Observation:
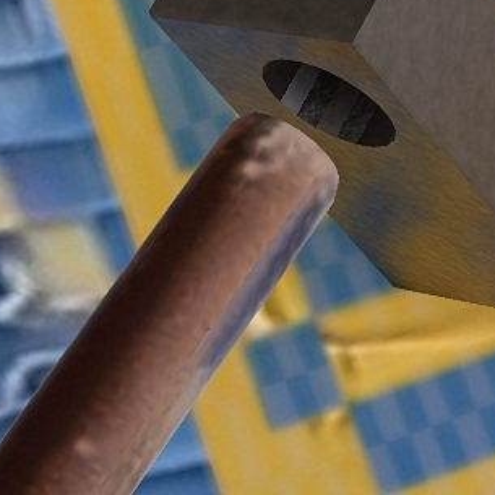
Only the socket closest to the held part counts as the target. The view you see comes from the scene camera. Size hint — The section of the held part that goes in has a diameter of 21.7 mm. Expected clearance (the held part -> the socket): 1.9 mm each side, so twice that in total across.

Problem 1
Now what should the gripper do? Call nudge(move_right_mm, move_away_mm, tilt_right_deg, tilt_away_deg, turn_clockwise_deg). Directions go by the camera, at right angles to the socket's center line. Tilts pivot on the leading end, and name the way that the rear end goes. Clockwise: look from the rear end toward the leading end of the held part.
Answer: nudge(1.9, 4.3, 6, 2, 0)
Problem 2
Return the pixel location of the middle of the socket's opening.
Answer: x=328, y=103
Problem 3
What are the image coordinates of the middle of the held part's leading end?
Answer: x=288, y=151
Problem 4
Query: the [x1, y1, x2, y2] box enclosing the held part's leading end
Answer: [236, 110, 342, 191]
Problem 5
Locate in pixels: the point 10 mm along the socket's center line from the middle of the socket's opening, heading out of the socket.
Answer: x=301, y=151
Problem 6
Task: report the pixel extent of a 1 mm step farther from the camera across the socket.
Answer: 2.2
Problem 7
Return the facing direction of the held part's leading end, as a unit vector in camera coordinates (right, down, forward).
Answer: [0.52, -0.73, 0.44]
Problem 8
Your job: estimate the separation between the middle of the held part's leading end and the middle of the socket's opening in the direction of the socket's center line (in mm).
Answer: 12.8
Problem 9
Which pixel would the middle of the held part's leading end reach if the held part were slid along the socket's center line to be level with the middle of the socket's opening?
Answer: x=323, y=90
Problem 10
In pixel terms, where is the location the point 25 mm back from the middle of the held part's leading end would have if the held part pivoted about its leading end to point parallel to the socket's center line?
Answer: x=219, y=275
